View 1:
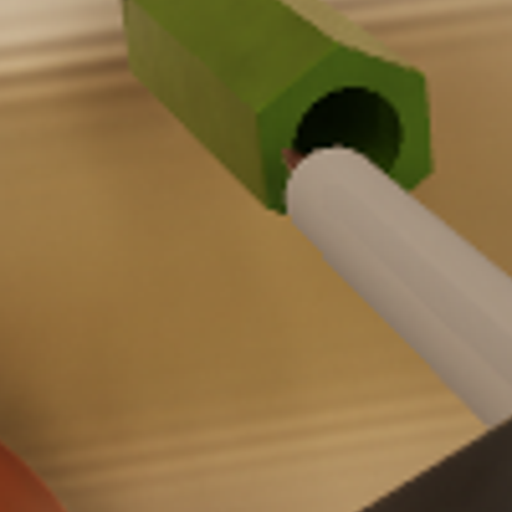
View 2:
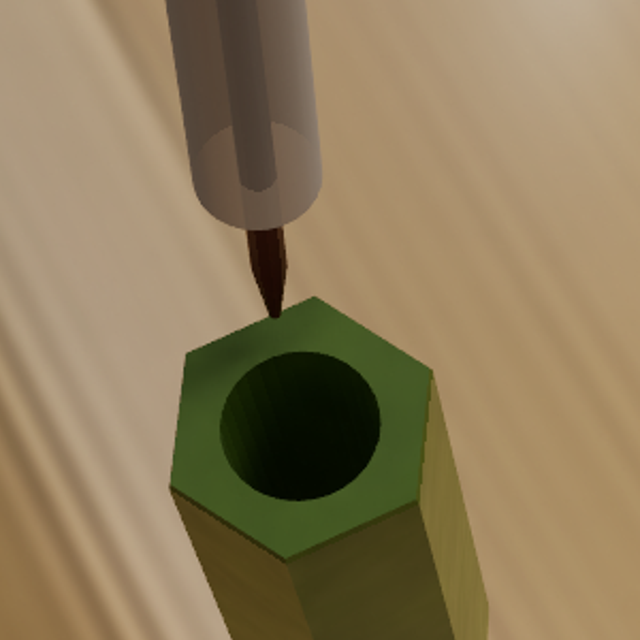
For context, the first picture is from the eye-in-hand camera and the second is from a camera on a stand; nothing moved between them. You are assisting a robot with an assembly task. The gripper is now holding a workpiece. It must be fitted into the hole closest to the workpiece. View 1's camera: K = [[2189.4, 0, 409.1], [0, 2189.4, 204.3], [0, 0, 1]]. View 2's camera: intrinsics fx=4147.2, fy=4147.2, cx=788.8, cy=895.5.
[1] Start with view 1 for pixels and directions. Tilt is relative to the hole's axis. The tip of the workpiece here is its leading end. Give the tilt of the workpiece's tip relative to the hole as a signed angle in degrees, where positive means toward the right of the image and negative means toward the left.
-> +5°

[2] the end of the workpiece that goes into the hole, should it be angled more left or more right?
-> left

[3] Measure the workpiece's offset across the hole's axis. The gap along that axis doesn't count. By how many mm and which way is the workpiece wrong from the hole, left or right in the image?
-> 6.9 mm left

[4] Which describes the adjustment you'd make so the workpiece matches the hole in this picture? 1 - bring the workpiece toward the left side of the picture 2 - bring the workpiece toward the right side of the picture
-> 2

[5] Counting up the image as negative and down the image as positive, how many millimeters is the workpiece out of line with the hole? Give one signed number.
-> -1.0 mm

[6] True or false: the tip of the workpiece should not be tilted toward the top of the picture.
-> False
